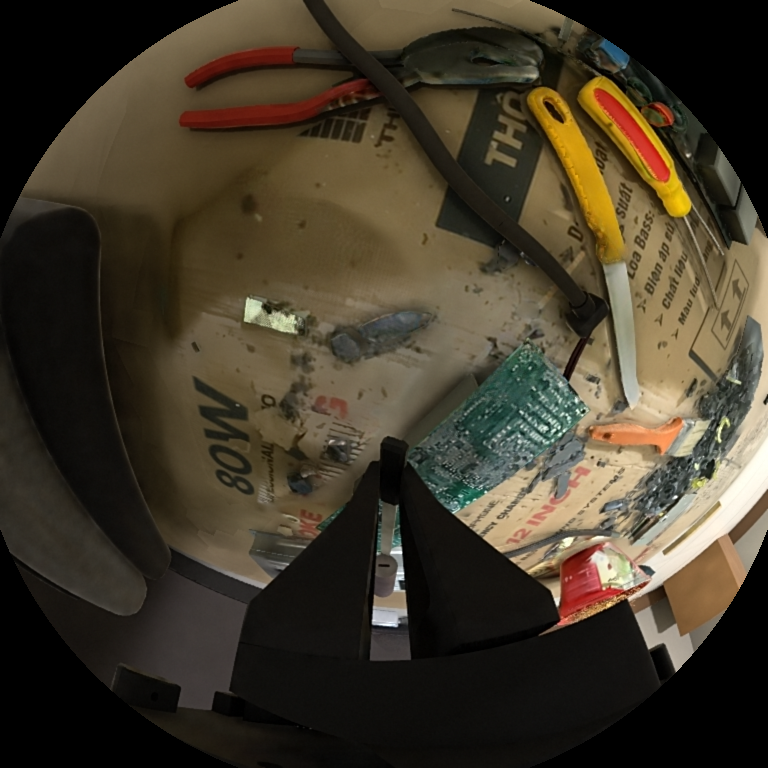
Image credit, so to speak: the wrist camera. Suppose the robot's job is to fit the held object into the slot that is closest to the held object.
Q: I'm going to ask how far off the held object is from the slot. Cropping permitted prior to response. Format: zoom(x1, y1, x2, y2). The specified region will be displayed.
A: zoom(330, 490, 430, 590)
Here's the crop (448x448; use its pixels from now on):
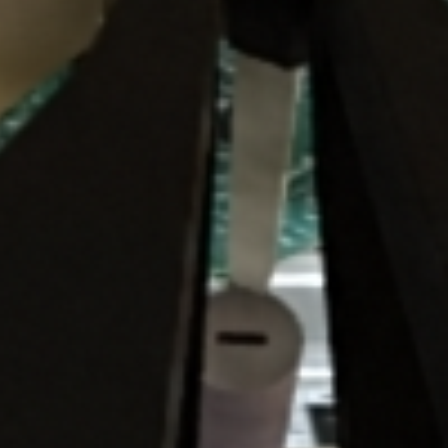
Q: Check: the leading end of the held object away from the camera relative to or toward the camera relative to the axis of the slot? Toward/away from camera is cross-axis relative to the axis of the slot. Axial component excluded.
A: away
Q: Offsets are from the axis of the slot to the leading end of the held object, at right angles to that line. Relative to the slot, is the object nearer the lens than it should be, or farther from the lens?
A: Farther
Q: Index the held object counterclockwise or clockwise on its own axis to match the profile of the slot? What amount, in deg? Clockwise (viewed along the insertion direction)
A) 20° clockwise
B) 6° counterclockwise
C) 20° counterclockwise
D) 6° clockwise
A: C
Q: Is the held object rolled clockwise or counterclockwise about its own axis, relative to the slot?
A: clockwise
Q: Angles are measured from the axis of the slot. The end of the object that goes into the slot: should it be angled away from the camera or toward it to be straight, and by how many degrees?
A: Toward the camera, 5°
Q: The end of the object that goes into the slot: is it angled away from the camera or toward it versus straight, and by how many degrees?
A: Away from the camera, 5°
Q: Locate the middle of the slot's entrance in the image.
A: [242, 338]
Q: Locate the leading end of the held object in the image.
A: [248, 287]
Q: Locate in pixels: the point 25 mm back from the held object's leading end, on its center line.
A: [254, 226]
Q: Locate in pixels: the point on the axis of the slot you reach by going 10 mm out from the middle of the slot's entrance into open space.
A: [244, 313]
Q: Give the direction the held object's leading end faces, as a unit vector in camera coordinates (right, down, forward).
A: [-0.02, 0.80, 0.60]
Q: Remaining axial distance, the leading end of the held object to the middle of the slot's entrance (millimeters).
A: 3.0 mm
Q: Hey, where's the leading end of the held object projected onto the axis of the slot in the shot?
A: [242, 331]
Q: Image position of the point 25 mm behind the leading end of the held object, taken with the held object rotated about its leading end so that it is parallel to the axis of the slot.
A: [253, 210]
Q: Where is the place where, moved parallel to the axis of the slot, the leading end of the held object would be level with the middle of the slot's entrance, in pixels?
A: [247, 295]
